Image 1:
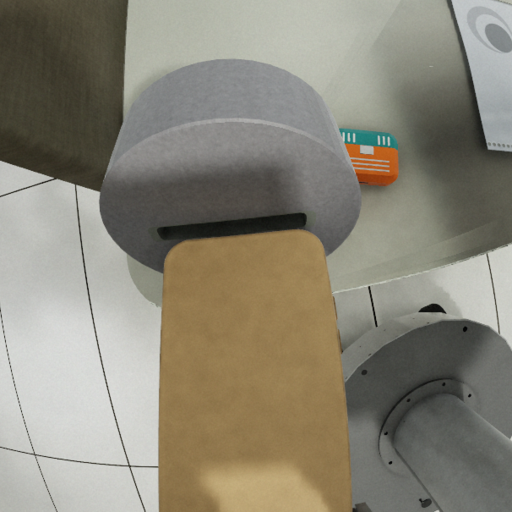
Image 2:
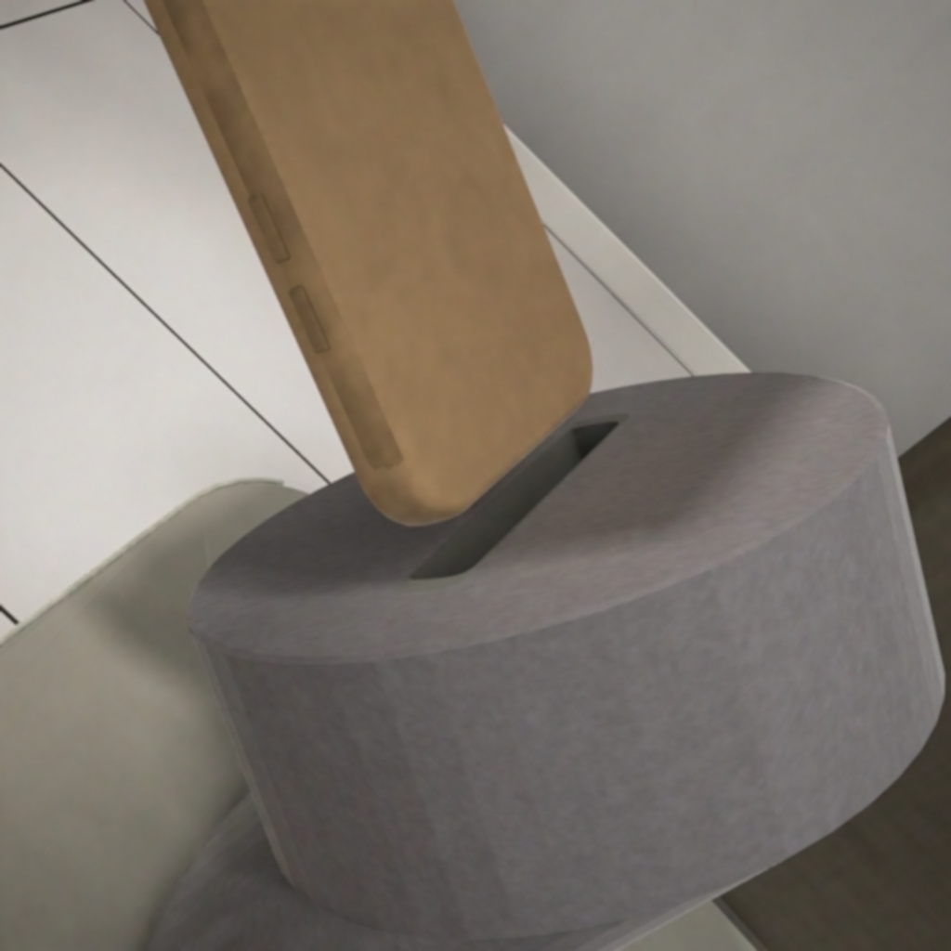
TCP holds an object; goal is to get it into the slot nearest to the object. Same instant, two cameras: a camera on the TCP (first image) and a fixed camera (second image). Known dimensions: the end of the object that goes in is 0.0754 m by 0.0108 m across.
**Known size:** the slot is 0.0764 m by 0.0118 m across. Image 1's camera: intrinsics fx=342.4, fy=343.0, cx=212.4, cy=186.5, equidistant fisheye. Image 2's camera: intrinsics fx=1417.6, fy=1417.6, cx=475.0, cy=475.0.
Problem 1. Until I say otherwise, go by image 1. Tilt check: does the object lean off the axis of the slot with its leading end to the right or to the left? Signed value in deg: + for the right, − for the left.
-1
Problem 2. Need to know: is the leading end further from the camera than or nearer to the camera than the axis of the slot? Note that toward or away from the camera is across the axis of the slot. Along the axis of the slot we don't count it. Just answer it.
Nearer
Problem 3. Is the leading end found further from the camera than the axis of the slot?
No
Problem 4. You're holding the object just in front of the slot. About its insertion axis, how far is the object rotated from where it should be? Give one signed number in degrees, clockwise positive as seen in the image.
+2°
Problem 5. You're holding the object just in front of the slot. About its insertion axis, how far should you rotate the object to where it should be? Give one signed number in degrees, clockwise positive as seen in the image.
-2°
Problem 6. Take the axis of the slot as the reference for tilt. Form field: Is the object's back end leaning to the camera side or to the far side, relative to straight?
The back end leans 6° to the far side.
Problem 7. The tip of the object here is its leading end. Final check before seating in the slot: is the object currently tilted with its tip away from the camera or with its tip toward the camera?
It is tilted with its tip 6° toward the camera.
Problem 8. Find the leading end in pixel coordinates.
(242, 237)
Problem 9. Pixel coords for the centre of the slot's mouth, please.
(230, 227)
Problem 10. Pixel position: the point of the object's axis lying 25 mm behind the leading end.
(245, 286)
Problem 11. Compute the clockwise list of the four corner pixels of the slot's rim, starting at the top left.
(155, 227), (306, 211), (306, 226), (162, 240)
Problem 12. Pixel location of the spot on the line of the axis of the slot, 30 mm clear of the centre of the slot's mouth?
(231, 281)
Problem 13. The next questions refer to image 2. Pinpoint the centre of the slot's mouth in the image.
(526, 491)
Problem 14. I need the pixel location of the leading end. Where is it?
(510, 461)
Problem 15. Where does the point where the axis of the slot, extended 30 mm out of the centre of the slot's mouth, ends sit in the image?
(481, 339)
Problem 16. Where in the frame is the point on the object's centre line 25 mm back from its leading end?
(457, 334)
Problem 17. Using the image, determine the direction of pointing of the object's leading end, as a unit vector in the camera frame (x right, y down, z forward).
[0.38, 0.90, 0.21]
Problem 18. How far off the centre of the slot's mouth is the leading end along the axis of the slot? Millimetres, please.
8.2 mm
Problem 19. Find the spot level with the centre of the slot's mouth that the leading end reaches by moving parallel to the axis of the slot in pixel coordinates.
(523, 502)
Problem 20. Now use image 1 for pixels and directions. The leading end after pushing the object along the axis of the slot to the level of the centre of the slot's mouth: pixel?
(241, 223)
